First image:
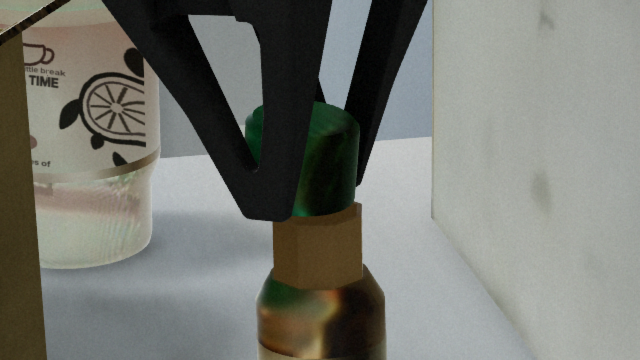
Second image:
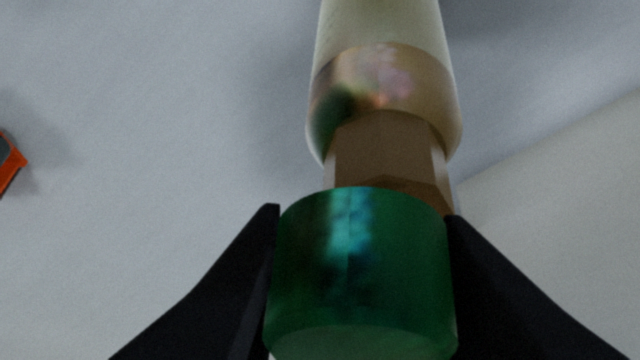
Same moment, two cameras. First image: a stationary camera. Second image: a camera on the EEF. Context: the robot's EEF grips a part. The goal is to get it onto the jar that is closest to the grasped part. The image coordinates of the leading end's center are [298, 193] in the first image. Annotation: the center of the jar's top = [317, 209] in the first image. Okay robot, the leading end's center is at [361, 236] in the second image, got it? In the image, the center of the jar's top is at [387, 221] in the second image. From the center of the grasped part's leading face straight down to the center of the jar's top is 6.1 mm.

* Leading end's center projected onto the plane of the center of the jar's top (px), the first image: [298, 214]
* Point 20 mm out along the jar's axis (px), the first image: [315, 142]
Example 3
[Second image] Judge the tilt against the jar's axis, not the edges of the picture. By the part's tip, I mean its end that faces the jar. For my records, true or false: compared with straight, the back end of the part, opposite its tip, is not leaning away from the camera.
False
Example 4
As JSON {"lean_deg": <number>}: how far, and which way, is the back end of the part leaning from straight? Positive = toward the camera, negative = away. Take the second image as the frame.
{"lean_deg": -7.2}
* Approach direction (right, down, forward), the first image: [0.03, 0.95, 0.32]
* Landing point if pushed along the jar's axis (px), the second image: [360, 212]
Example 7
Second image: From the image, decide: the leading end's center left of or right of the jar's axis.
Left
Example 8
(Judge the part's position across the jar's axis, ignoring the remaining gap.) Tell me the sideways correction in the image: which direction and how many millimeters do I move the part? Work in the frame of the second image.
Right, 5 mm
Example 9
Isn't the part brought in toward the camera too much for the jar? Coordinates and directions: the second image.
Yes
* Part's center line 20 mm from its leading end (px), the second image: [361, 340]
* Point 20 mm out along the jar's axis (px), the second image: [392, 309]
